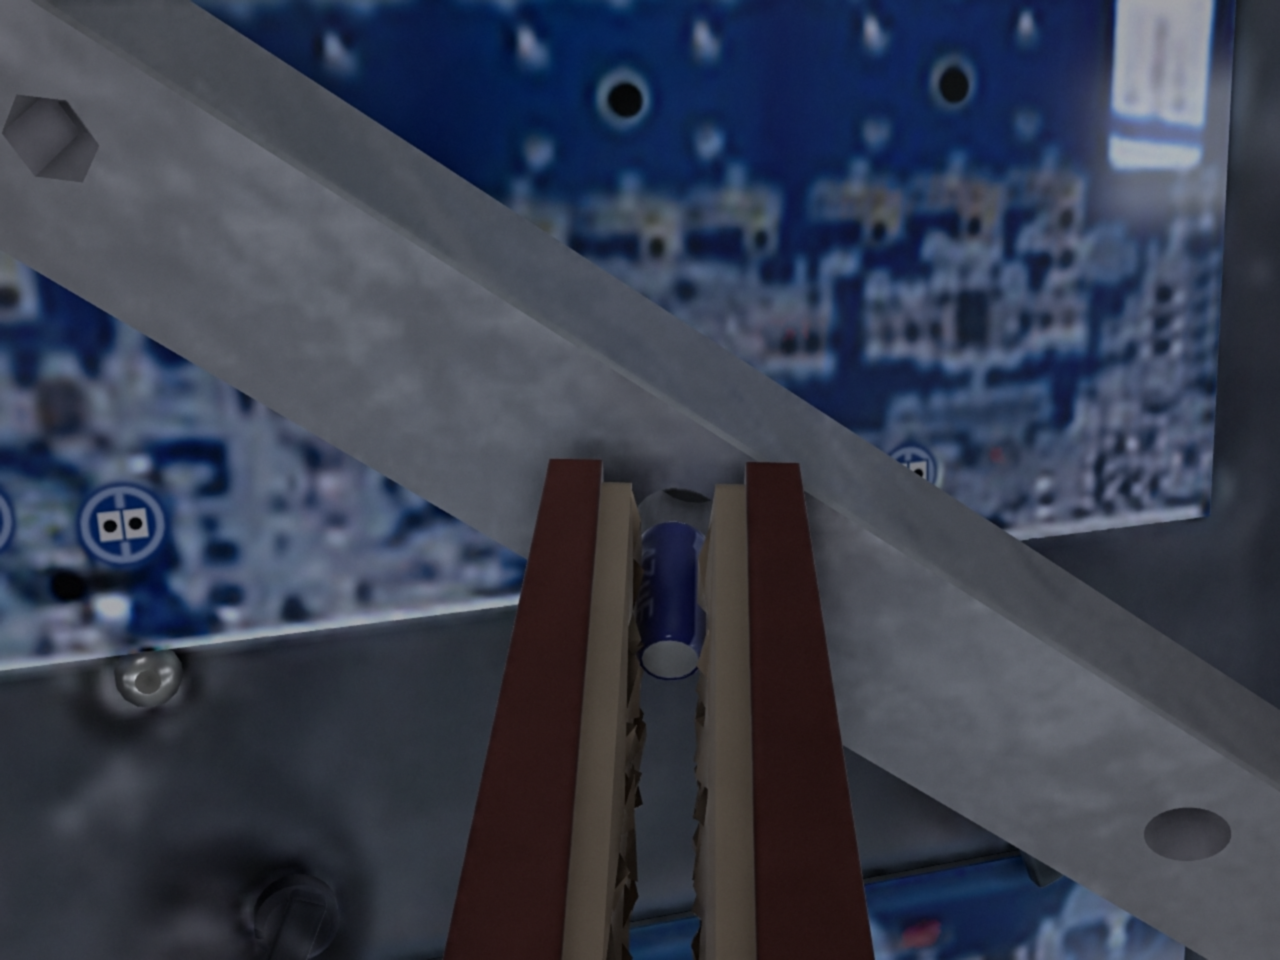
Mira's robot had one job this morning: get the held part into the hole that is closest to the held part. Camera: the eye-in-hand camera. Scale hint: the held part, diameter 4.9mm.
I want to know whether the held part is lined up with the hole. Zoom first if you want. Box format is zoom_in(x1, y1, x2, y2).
zoom_in(550, 400, 840, 690)
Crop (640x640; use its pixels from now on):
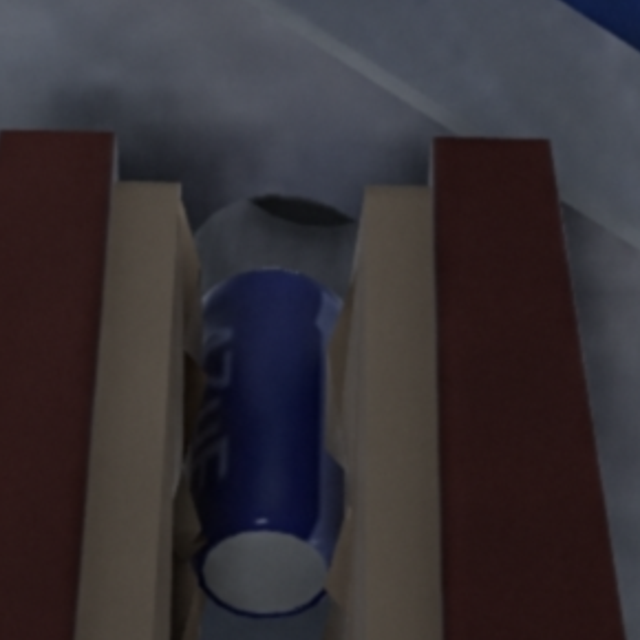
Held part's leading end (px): [271, 313]
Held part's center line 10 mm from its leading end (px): [265, 549]
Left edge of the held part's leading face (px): [194, 303]
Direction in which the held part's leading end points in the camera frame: [0.04, -0.67, 0.74]
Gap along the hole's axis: 2 mm
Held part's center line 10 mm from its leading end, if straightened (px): [224, 531]
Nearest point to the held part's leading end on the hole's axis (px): [279, 312]
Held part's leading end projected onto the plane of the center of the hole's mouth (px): [280, 276]
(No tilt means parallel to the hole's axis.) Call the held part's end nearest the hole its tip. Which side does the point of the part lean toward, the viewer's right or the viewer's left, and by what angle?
The viewer's left, 8°
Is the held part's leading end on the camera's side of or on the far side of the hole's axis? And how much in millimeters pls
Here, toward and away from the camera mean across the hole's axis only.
0 mm
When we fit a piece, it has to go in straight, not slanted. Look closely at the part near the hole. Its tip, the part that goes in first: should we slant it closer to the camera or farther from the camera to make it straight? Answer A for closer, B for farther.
B
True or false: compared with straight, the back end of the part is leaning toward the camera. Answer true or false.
false
